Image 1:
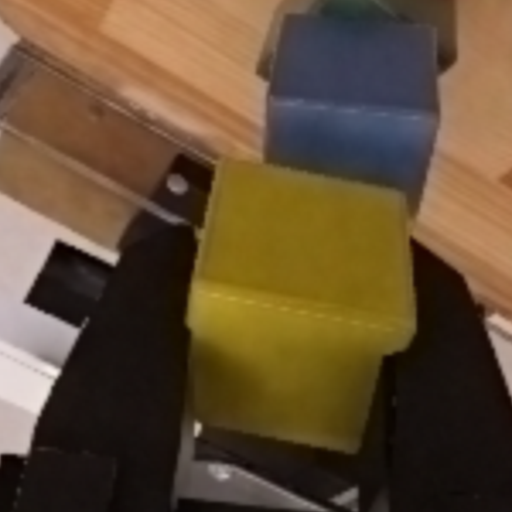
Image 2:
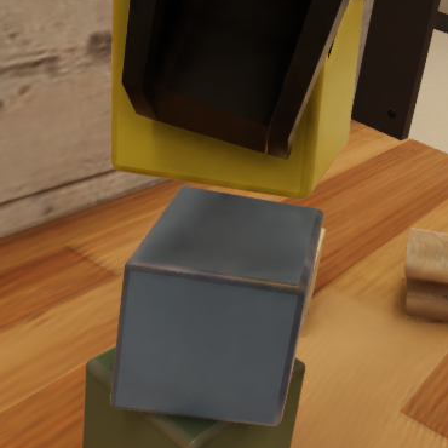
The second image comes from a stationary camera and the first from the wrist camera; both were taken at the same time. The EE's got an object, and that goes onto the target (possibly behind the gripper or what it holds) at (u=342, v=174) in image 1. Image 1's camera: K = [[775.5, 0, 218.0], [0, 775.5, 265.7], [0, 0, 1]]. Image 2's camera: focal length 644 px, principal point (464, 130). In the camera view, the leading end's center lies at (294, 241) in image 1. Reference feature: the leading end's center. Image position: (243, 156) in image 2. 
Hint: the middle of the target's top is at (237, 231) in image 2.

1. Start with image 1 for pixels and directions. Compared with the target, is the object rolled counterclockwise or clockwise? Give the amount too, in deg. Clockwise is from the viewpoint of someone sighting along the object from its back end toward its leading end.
clockwise, 8°
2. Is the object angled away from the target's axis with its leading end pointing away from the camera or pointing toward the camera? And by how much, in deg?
away, 5°
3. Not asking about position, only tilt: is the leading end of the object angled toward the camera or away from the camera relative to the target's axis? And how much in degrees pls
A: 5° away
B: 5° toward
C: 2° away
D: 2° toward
A
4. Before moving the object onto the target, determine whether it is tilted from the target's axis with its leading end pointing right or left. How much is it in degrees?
left, 4°
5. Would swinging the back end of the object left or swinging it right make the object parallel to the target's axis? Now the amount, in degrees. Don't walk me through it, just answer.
left, 4°
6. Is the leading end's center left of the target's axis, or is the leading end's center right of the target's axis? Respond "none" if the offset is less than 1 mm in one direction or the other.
left
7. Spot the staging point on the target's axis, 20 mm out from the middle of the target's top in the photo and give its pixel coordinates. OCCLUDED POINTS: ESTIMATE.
(329, 254)
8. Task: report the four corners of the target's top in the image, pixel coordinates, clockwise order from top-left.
(263, 96), (443, 116), (413, 243), (260, 222)
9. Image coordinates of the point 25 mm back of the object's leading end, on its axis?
(281, 356)
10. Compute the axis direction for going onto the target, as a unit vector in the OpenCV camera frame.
[0.21, -0.72, 0.66]
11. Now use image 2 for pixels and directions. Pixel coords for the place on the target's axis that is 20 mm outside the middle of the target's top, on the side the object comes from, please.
(252, 132)
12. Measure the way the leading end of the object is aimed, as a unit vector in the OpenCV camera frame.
[-0.15, 0.95, 0.28]
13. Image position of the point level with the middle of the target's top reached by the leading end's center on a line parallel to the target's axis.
(230, 249)
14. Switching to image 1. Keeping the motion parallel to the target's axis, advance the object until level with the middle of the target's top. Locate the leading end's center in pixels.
(309, 170)
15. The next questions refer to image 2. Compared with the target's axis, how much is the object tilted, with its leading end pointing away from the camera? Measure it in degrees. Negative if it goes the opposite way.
-5
